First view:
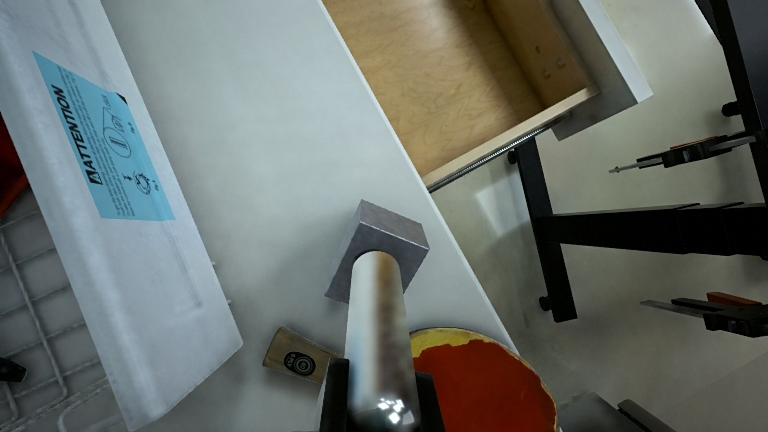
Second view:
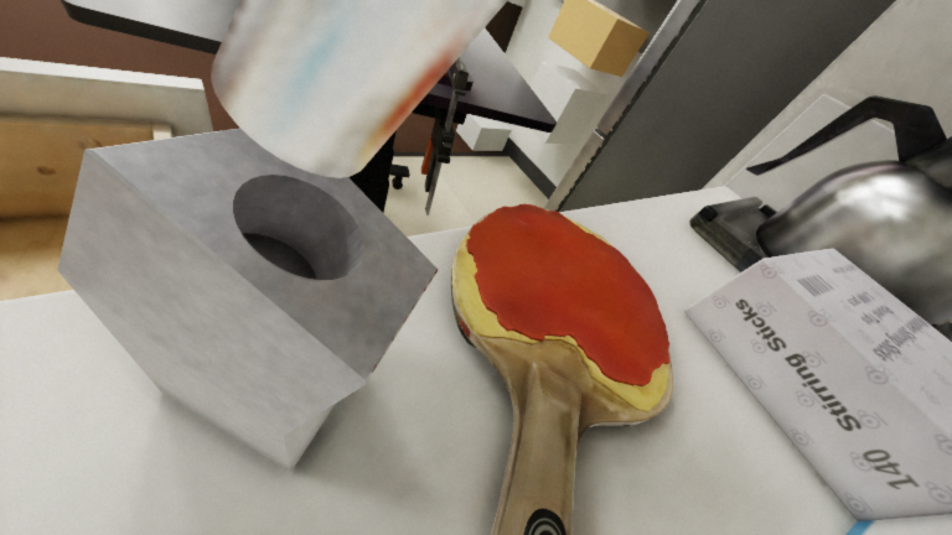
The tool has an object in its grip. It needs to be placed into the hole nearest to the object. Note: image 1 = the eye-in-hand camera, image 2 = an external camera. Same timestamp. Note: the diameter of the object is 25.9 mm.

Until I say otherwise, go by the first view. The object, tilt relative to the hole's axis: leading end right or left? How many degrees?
0 degrees
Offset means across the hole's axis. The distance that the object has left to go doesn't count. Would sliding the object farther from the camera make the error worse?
No
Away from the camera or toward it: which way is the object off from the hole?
toward
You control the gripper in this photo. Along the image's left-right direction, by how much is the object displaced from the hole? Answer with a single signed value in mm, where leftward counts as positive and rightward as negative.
-2 mm
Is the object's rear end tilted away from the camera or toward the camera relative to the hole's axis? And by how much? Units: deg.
Away, 1 degree
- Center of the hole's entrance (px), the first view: (373, 269)
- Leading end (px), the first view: (376, 270)
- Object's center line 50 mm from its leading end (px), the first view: (377, 338)
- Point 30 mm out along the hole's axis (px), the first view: (373, 299)
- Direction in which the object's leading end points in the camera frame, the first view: [-0.04, -0.41, 0.91]
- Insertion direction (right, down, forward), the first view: [-0.04, -0.40, 0.92]
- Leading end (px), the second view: (296, 124)
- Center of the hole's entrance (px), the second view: (307, 225)
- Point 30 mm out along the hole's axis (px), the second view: (385, 130)
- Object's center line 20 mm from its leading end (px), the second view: (358, 29)
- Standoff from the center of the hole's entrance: 19 mm
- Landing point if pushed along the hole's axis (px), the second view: (253, 191)
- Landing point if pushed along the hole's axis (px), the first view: (375, 252)
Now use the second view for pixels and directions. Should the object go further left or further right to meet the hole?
right
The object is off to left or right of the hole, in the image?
Left
